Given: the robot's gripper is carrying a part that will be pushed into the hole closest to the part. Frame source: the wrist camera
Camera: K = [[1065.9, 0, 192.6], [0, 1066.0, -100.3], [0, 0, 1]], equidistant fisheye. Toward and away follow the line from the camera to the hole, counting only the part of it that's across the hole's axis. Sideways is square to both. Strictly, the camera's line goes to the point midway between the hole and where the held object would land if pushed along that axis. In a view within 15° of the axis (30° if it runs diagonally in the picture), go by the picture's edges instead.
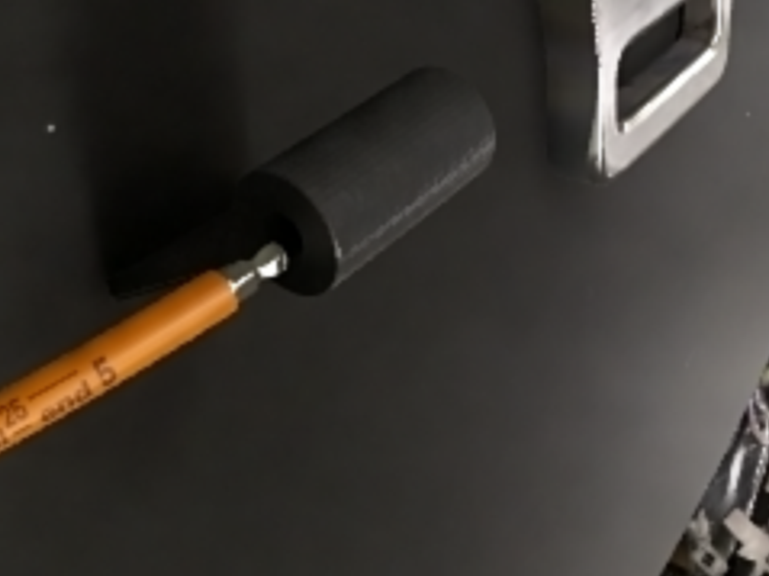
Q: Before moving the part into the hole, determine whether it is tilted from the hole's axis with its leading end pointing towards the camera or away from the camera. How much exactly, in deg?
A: 10 degrees towards
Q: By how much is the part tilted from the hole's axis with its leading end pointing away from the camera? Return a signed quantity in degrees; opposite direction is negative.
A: -10
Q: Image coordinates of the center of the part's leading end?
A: (280, 253)
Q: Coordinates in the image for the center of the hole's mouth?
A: (282, 235)
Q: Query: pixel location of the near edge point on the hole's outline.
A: (296, 226)
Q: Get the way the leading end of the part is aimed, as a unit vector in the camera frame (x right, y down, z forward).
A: [0.80, -0.34, 0.50]
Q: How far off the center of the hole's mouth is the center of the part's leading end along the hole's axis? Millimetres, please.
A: 2.4 mm
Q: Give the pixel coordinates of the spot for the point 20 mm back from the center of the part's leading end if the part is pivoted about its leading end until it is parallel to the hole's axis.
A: (189, 313)
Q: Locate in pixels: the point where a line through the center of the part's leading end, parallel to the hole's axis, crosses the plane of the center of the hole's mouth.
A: (290, 246)
